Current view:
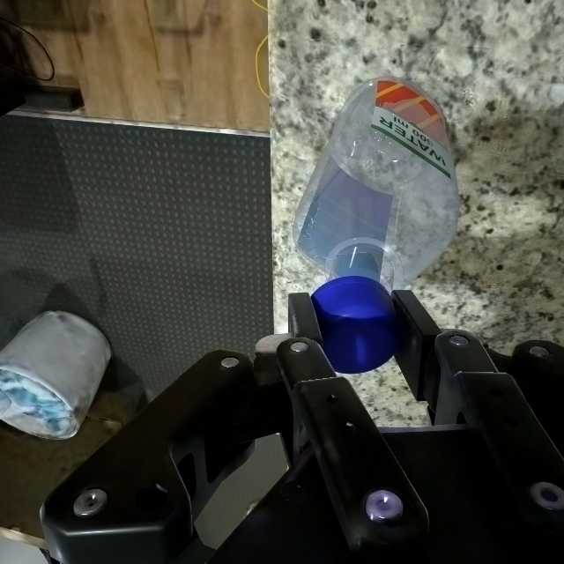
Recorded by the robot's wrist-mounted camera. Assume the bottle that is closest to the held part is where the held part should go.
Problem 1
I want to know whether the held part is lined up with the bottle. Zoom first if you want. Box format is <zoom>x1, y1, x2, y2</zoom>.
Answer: <zoom>280, 210, 440, 370</zoom>
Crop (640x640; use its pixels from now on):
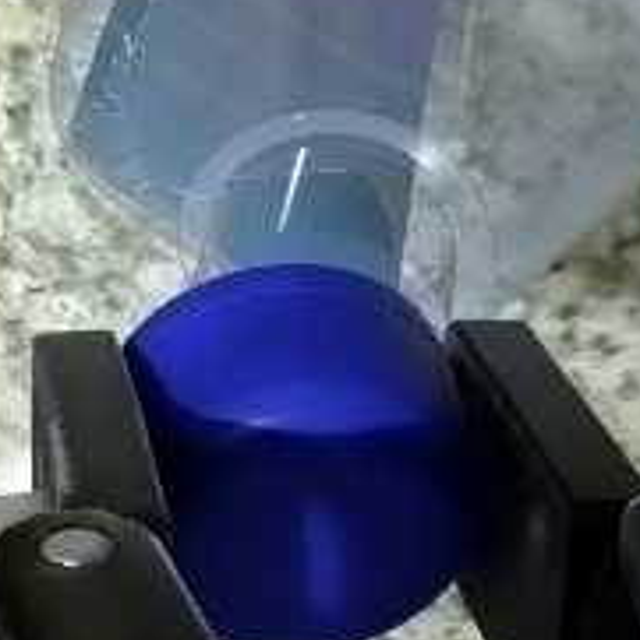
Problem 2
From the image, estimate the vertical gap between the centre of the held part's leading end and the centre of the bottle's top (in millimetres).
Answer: 12 mm
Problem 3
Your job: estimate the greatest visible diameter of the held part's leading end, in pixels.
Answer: 352 px
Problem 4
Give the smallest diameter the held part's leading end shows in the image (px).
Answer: 261 px
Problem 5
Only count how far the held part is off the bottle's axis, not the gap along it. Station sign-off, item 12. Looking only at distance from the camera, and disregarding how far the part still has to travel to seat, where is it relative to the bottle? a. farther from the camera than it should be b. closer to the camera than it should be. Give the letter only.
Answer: b
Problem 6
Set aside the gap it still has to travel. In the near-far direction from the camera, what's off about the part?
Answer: It's too near the camera.
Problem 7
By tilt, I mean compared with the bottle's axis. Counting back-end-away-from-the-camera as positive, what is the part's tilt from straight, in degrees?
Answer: -3.9 degrees
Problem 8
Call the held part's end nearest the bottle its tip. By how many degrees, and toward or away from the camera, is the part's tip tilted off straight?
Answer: 3.9 degrees, away from the camera.
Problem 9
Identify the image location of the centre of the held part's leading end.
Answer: x=273, y=400
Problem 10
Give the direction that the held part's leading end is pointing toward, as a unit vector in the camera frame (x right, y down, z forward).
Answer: [-0.04, -0.59, 0.80]
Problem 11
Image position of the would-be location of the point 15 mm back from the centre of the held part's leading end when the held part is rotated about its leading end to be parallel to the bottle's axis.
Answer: x=251, y=520
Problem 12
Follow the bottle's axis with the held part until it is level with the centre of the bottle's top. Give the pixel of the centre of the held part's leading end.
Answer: x=289, y=314
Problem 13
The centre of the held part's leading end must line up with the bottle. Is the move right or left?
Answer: Right
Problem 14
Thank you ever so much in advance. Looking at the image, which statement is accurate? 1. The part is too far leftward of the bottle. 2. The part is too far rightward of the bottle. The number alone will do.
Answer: 1
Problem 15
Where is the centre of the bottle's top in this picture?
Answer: x=311, y=338
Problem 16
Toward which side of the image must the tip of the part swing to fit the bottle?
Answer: Right
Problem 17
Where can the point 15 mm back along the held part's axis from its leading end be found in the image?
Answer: x=300, y=516
